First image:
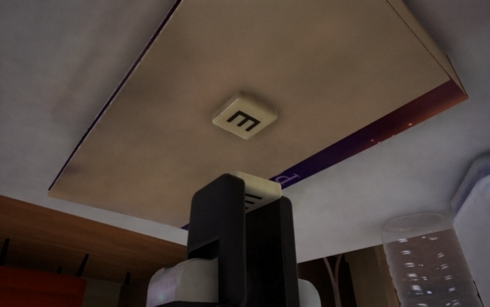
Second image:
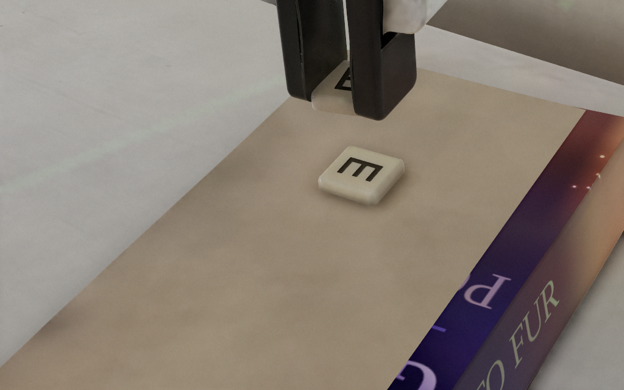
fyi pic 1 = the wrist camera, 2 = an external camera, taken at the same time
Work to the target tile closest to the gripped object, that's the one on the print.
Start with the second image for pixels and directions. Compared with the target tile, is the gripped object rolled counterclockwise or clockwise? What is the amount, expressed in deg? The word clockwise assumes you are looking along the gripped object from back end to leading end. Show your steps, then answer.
Across its leading end, its midline runs from (323, 90) to (389, 100)
Matched to the target tile, that would run from (326, 87) to (387, 103)
So it's rolled about 10° counterclockwise
So: Counterclockwise, 10°

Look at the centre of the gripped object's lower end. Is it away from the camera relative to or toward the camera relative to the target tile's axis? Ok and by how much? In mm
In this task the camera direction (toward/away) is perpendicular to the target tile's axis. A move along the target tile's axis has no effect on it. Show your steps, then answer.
The second image: leading end at (356, 95), target tile at (361, 168)
The first image: leading end at (244, 188), target tile at (244, 121)
Let g be the gap along the axis, d the offset away from the second image's camera, and s the offset to the right in the second image
s ≈ 0.2 mm
In the second image it looks 20.1 mm out along the axis: 0.8 g + 0.6 d = 20.1
In the first image it looks 23.6 mm out along the axis: 0.78 g - 0.63 d + 0.09 s = 23.6
Solving: g = 27.6 mm, d = -3.3 mm
So: Toward, 3.3 mm

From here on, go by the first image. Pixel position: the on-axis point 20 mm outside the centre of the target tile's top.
(245, 164)

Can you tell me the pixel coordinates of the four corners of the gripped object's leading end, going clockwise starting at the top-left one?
(208, 192), (234, 169), (283, 183), (253, 203)

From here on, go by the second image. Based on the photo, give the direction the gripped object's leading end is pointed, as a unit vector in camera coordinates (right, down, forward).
[0.10, 0.78, 0.62]

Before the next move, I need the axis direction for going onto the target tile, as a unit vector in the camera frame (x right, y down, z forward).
[0.09, 0.78, 0.62]

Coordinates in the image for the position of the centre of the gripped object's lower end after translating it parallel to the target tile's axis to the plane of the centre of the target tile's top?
(362, 175)

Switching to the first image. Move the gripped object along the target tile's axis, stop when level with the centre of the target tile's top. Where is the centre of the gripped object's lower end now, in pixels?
(244, 126)

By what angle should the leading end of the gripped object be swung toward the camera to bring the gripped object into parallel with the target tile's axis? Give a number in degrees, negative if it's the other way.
0

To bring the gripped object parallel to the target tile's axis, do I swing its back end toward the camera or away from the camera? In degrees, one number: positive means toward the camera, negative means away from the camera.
0
